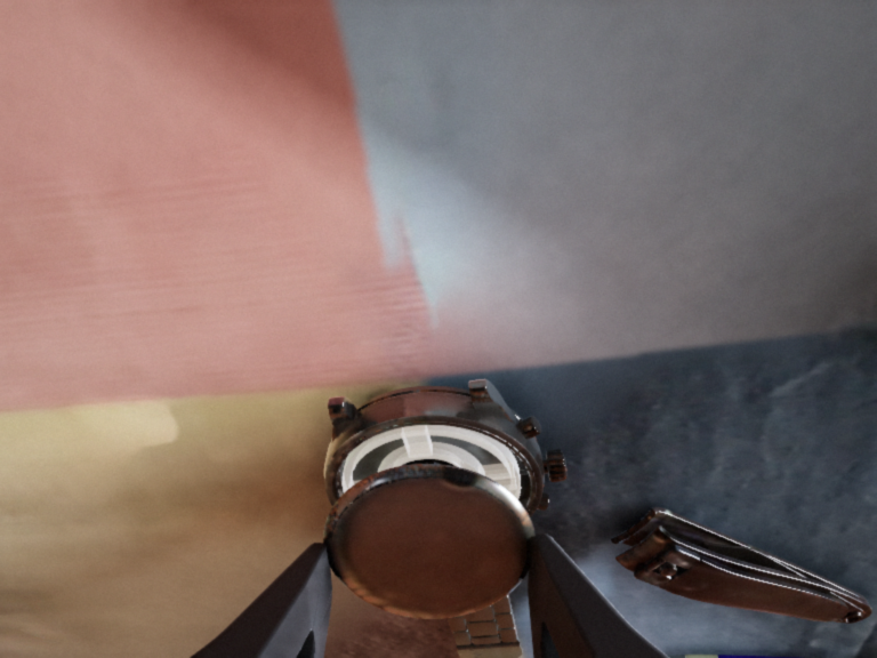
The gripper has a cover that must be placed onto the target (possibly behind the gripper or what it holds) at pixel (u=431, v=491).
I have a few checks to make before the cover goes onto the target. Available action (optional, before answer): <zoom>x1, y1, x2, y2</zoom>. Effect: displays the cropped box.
<zoom>250, 280, 600, 630</zoom>
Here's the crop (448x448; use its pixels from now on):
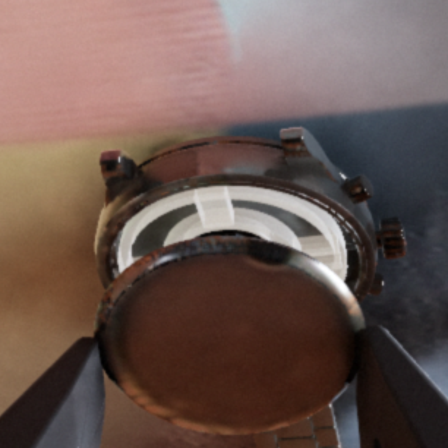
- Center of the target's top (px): (232, 271)
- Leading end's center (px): (230, 336)
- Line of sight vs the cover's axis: 48°
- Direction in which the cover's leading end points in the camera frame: [0.02, -0.46, 0.89]
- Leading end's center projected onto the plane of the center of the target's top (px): (232, 275)

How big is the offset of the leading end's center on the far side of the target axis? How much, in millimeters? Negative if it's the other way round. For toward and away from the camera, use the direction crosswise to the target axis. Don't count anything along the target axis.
1.0

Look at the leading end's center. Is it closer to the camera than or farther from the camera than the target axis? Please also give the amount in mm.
Farther, 1.0 mm

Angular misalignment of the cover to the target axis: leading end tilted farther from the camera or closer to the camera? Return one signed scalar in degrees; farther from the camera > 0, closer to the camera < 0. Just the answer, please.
11

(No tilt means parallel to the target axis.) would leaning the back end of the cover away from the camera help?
yes
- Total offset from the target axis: 1.0 mm
